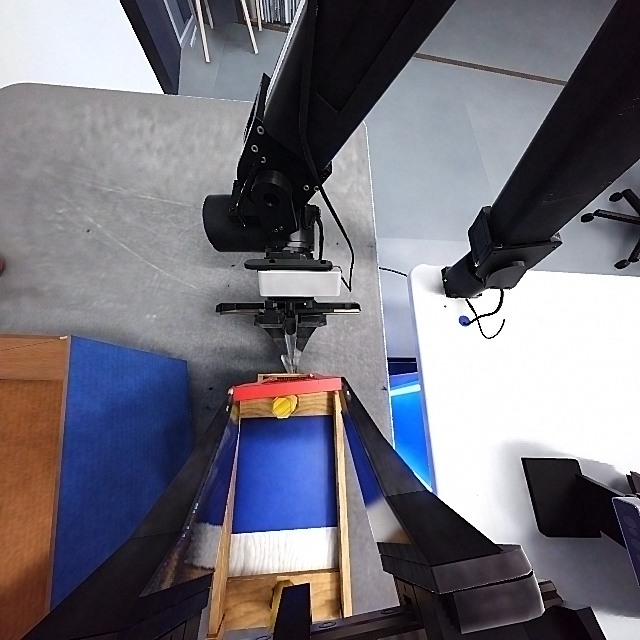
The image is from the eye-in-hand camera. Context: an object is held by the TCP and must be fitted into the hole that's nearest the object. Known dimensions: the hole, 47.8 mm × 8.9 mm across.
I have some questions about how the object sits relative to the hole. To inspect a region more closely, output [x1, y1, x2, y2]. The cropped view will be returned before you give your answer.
[240, 310, 340, 410]
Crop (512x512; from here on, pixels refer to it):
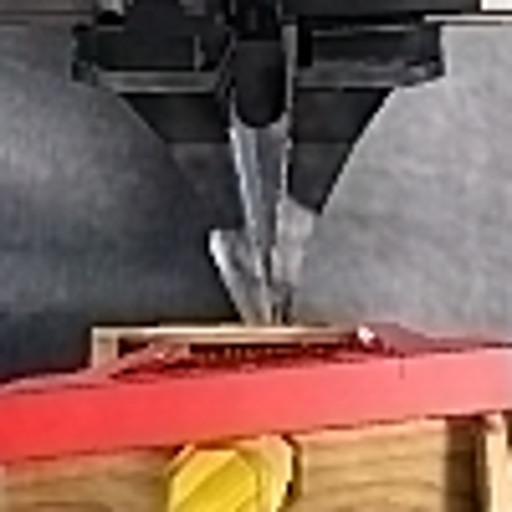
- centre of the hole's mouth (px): [246, 361]
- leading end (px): [276, 351]
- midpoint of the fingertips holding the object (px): [255, 404]
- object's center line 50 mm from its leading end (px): [267, 369]
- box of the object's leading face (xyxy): [161, 328, 389, 375]
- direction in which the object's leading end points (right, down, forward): [-0.09, 0.21, 0.97]

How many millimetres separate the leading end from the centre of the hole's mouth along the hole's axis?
Unclear from nearly end-on: roughly 0 to 13 mm. A look from the side would settle it.
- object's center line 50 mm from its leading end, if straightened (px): [260, 339]
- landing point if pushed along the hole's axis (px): [278, 352]

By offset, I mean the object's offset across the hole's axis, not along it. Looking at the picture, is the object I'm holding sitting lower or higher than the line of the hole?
higher

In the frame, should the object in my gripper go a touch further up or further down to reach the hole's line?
down

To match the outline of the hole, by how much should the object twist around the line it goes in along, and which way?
Clockwise, 4°.

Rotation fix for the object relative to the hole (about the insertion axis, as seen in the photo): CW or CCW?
CW

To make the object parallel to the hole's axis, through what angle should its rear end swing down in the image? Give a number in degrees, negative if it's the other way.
-5

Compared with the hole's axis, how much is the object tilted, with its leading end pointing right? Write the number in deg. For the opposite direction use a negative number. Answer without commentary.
-1
